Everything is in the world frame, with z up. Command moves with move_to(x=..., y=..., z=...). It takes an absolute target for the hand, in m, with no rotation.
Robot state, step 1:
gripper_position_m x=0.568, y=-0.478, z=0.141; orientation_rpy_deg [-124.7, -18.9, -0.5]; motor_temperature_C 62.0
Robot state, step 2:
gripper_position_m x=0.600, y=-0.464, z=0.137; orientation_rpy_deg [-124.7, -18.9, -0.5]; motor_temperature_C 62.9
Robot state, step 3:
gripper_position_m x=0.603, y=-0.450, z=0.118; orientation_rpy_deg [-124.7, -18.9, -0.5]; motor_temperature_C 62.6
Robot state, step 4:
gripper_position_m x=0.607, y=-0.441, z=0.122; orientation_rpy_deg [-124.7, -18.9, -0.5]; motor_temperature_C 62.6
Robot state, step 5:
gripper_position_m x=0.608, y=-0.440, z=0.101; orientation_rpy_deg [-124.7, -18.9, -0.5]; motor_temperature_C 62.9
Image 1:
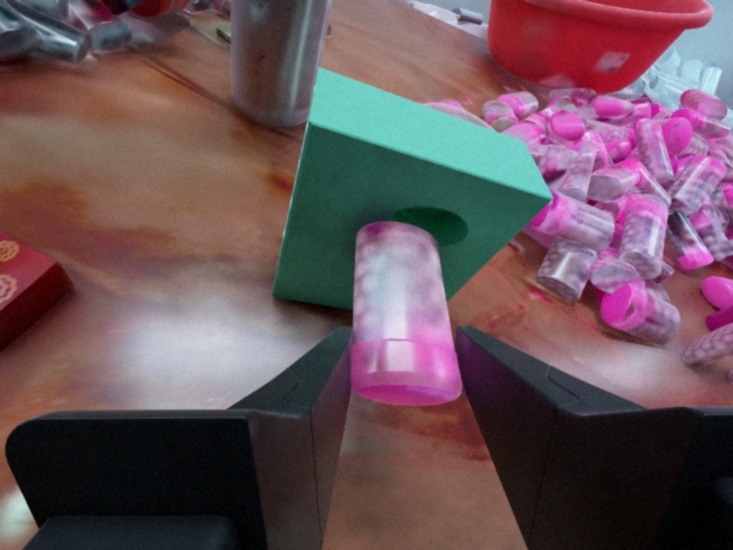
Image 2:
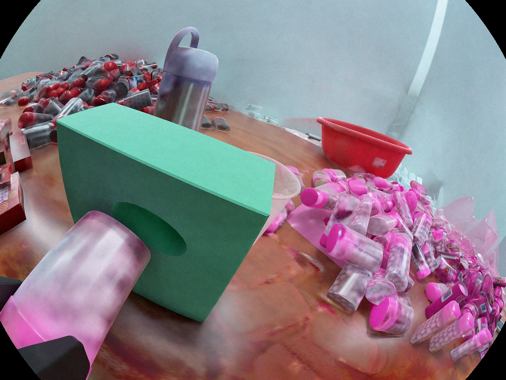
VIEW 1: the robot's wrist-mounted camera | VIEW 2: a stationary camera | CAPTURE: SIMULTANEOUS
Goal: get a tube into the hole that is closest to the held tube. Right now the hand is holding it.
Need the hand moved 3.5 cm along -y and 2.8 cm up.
move_to(x=0.608, y=-0.475, z=0.129)
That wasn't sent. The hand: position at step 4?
x=0.607, y=-0.441, z=0.122
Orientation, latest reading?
[-124.7, -18.9, -0.5]
